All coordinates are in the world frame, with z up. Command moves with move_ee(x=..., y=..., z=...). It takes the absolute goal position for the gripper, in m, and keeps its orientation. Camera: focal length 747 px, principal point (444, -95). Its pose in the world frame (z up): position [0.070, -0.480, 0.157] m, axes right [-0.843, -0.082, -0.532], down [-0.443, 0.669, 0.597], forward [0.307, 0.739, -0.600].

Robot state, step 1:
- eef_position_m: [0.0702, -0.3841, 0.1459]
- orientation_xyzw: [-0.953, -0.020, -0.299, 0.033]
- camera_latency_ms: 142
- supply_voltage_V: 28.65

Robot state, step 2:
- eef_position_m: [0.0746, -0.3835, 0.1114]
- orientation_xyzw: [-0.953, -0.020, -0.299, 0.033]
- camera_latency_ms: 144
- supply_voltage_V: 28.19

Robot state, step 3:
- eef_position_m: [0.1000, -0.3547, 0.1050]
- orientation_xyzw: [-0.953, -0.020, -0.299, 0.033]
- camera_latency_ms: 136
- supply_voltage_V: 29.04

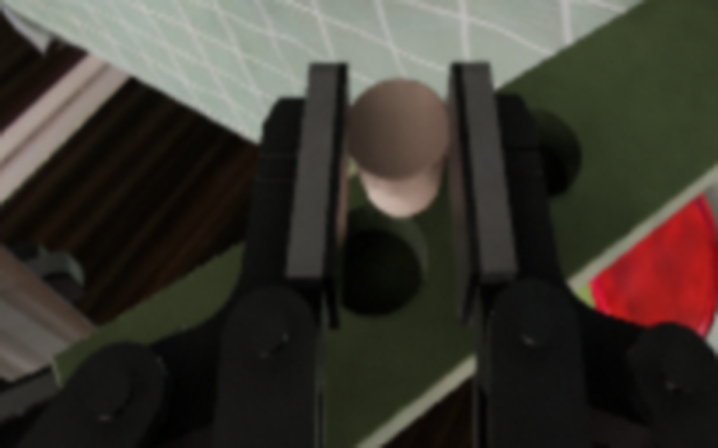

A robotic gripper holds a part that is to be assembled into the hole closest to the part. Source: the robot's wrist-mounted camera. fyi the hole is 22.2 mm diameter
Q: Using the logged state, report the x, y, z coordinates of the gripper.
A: [0.1000, -0.3547, 0.1050]
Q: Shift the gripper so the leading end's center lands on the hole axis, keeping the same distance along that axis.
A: move_ee(x=0.0977, y=-0.3547, z=0.1179)
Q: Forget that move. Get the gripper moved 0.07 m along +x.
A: move_ee(x=0.1700, y=-0.3547, z=0.1050)
